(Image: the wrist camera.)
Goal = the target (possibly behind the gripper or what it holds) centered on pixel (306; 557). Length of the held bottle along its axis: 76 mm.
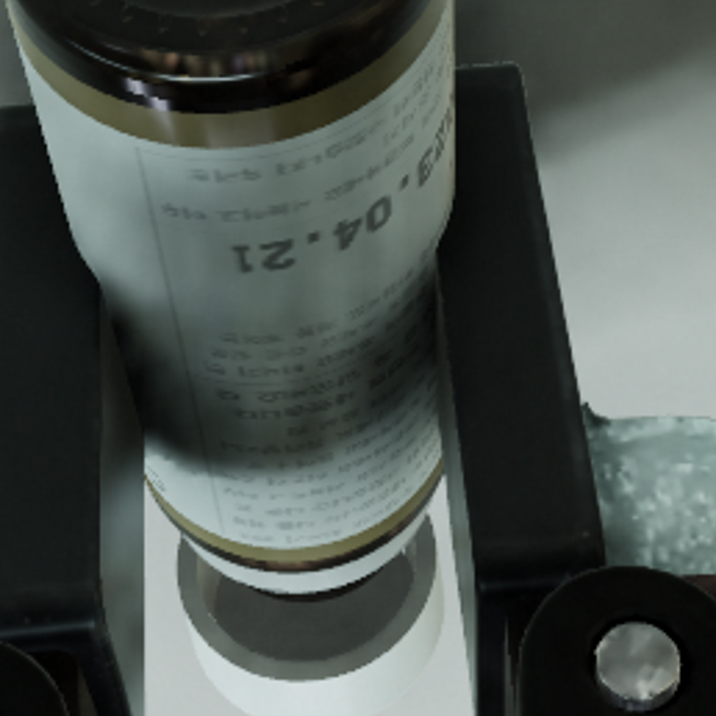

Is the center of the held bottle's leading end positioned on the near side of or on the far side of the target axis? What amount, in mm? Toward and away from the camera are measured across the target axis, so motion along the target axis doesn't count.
far side, 1.5 mm

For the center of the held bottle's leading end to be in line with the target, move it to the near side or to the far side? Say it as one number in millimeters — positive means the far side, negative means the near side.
-1.5

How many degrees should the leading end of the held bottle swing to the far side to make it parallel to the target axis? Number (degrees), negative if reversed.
-4.6
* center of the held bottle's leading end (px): [306, 506]
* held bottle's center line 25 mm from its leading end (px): [285, 358]
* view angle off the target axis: 27.6°
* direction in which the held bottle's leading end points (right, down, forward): [0.05, 0.59, 0.80]
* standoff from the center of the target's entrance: 5.5 mm
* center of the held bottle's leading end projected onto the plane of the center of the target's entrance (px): [313, 538]
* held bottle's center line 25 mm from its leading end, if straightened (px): [270, 336]
